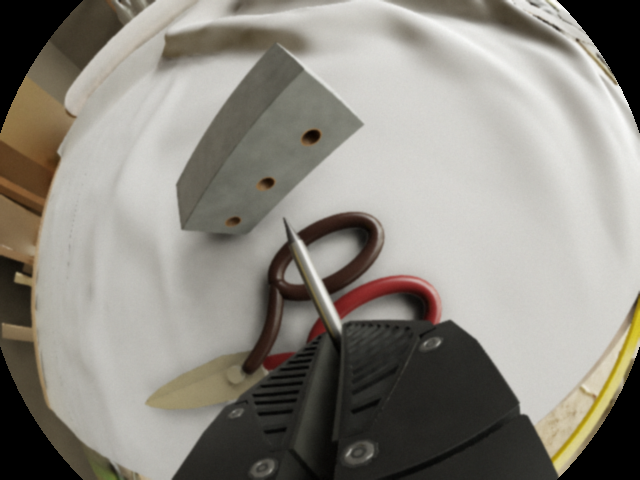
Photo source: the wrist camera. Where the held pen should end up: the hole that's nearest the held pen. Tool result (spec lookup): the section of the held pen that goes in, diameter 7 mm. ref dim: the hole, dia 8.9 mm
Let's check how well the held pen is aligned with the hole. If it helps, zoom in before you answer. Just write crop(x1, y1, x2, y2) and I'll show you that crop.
crop(200, 120, 340, 260)
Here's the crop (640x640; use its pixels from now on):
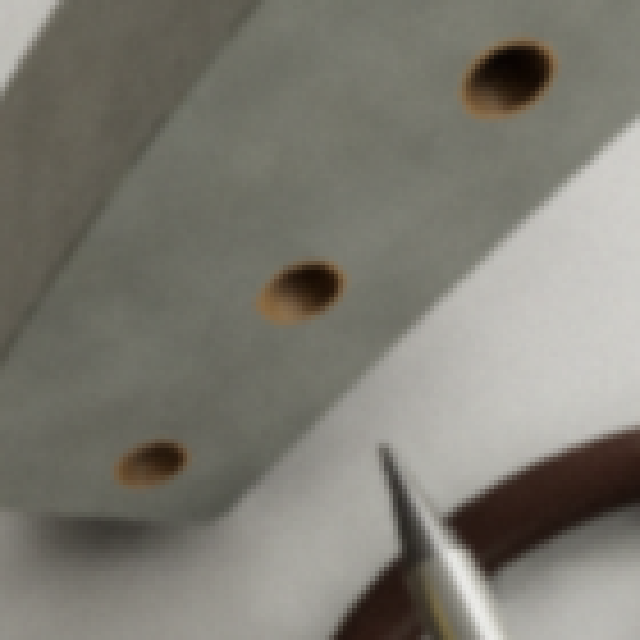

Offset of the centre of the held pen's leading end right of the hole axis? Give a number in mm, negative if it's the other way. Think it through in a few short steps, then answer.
Leading end at (383, 443), hole at (301, 292)
Gap along the axis ≈ 21.4 mm
Pushed straight in, it lands at (317, 286)
Its miss has a component of 17.3 px right
Scale that way ≈ 9.13 px/mm
Offset = 17.3 / 9.13 = 1.9 mm
Final answer: 1.9
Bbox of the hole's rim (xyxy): [262, 264, 340, 319]
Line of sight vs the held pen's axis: 66°
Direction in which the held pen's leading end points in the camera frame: [-0.42, -0.87, 0.26]
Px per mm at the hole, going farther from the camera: 5.5
